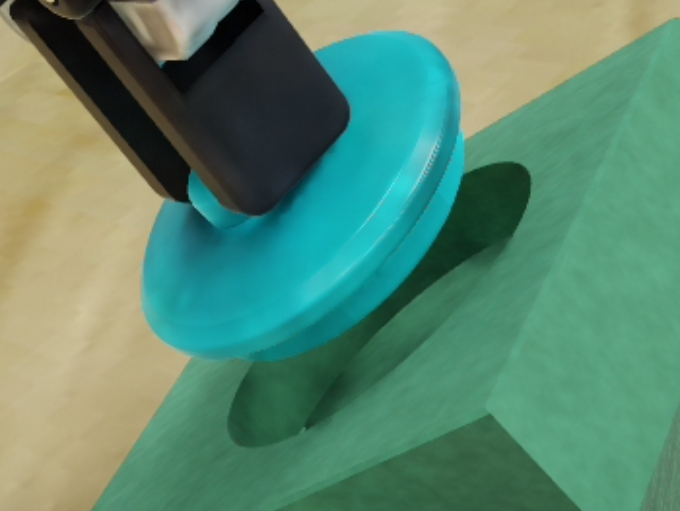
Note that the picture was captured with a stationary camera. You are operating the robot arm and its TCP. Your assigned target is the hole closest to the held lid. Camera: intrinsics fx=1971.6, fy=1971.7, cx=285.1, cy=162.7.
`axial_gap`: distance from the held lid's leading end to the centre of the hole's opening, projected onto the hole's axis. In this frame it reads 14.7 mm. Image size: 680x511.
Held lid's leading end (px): (332, 226)
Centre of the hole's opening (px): (375, 300)
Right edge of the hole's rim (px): (522, 162)
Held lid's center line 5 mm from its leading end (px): (310, 205)
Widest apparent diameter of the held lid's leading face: 332 px
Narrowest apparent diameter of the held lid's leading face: 171 px
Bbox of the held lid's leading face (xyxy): [207, 97, 468, 364]
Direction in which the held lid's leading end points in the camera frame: [0.64, 0.60, 0.48]
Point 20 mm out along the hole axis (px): (285, 204)
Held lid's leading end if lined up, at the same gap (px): (309, 230)
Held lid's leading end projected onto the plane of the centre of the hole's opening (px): (399, 297)
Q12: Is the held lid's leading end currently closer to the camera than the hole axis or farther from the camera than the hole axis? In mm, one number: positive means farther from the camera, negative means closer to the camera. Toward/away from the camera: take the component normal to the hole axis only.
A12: -7
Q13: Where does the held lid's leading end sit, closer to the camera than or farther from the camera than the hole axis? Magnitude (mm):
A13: Closer, 7 mm
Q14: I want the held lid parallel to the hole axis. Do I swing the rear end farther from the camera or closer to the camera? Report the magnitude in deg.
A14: Farther, 16.7 deg
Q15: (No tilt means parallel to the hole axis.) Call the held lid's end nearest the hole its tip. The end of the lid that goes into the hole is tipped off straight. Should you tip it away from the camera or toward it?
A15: toward
